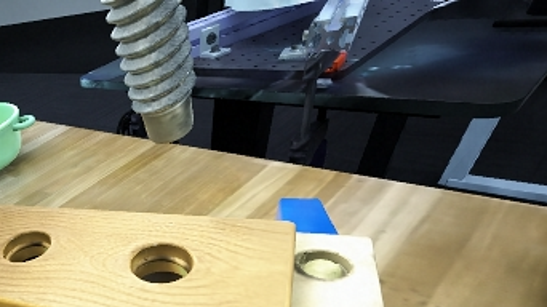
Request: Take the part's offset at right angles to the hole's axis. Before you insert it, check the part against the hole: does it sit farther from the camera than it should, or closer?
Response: Farther

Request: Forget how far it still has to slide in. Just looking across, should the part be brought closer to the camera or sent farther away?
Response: closer

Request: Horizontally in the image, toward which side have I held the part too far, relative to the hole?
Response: The right.

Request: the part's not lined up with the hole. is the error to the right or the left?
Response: to the right

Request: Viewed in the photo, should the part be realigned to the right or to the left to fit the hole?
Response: Left

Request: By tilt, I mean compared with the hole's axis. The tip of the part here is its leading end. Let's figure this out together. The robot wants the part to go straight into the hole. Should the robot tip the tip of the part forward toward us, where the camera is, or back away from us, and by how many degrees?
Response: Forward toward us, 9 degrees.

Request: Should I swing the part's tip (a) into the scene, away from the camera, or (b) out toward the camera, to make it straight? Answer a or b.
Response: b

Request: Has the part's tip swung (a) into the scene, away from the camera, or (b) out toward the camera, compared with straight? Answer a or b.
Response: a

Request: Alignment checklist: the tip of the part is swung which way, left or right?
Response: right

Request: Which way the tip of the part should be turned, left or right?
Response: It should be turned to the left.
